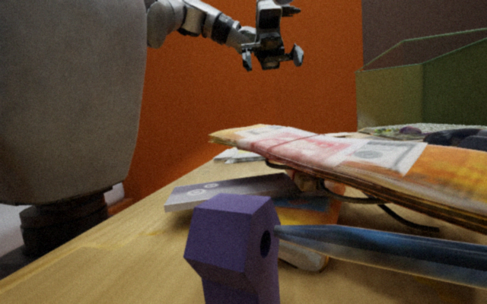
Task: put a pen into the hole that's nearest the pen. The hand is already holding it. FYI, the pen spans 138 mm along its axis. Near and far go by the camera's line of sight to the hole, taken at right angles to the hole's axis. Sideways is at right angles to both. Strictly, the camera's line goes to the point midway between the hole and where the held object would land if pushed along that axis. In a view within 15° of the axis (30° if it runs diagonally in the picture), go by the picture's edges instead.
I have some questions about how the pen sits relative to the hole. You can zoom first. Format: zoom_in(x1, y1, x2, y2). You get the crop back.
zoom_in(220, 160, 350, 290)
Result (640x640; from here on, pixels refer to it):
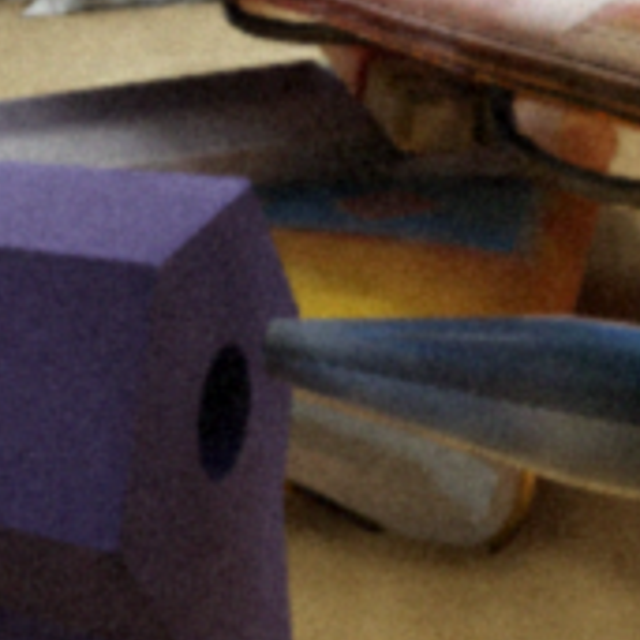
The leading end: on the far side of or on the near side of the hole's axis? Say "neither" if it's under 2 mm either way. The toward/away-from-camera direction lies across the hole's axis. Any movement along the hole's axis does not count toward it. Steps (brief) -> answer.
Leading end at (271, 347), hole at (225, 411)
Gap along the axis ≈ 2.5 mm
Pushed straight in, it lands at (239, 343)
Its miss has a component of 6.1 px to the far side
Scale that way ≈ 5.31 px/mm
Offset = 6.1 / 5.31 = 1.1 mm
=> neither
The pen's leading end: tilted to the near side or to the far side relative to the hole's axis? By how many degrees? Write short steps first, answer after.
If it were straight, the pen would be seen about 70° from end-on
It's seen about 71° from end-on
Its tail end leans 71 - 70 = 1° to the far side, so its leading end points to the near side
=> Near side, 1 deg
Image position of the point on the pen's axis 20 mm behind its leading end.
(574, 395)
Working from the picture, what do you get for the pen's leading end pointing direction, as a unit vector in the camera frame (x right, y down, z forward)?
[-0.88, 0.01, 0.47]
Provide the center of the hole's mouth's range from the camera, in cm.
8.5 cm
